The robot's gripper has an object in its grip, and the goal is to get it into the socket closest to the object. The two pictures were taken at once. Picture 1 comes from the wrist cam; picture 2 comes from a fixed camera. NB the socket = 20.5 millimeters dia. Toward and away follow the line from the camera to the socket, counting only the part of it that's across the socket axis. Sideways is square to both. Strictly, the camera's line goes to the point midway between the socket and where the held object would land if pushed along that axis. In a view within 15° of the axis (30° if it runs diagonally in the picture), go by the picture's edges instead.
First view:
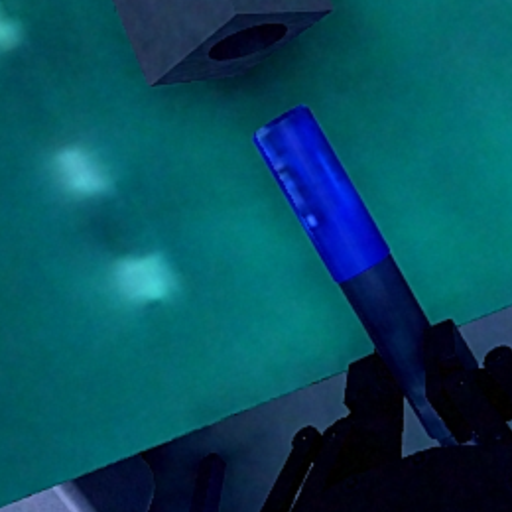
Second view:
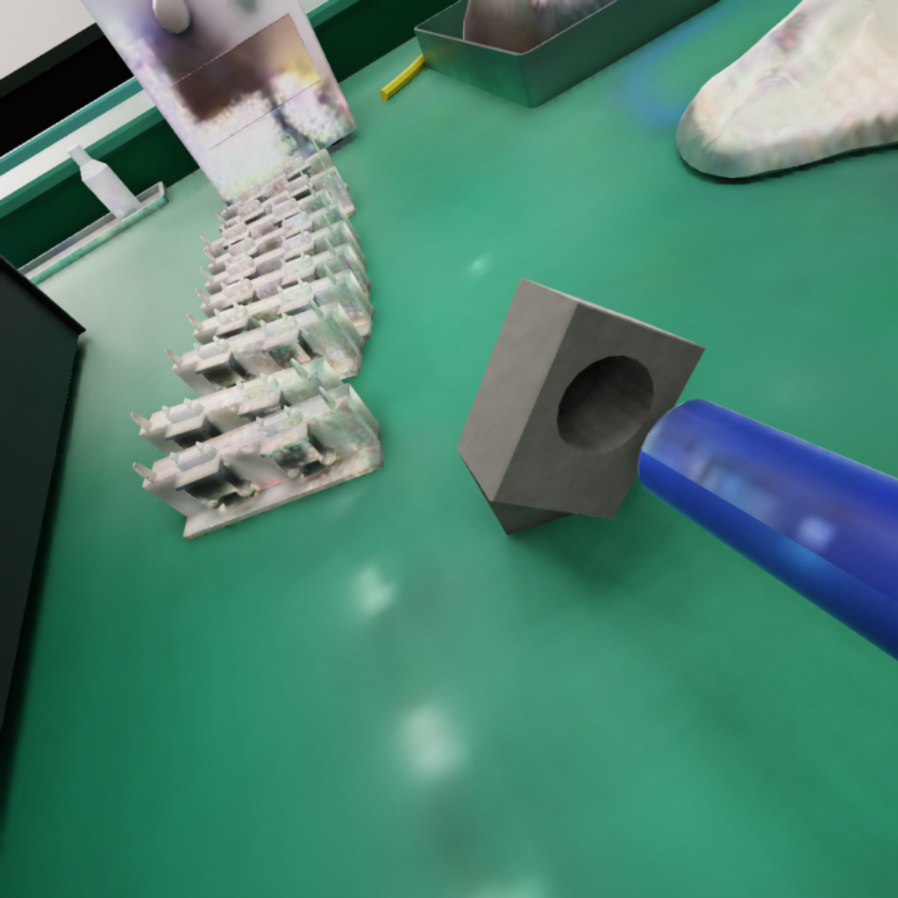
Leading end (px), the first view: (278, 119)
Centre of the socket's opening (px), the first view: (248, 42)
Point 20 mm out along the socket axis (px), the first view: (278, 123)
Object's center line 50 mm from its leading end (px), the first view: (376, 290)
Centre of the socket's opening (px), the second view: (606, 407)
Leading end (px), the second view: (672, 444)
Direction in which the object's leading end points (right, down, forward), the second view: [-0.47, -0.44, 0.76]
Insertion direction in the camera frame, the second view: [-0.28, -0.46, 0.84]
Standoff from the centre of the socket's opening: 19 mm
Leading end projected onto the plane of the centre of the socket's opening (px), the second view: (605, 398)
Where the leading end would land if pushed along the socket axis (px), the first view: (248, 39)
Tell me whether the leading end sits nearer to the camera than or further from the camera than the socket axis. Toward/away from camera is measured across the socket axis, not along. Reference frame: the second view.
Nearer
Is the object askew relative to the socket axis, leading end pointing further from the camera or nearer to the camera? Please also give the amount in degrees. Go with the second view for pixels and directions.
Nearer, 10 degrees
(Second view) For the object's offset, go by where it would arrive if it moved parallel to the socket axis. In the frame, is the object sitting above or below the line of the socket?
Above
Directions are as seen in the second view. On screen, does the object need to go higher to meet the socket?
No
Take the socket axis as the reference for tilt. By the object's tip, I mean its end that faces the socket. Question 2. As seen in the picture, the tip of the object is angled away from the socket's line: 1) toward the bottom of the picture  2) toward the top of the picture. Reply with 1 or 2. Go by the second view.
1
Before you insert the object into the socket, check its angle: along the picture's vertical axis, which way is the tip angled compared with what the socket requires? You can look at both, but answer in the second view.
Down
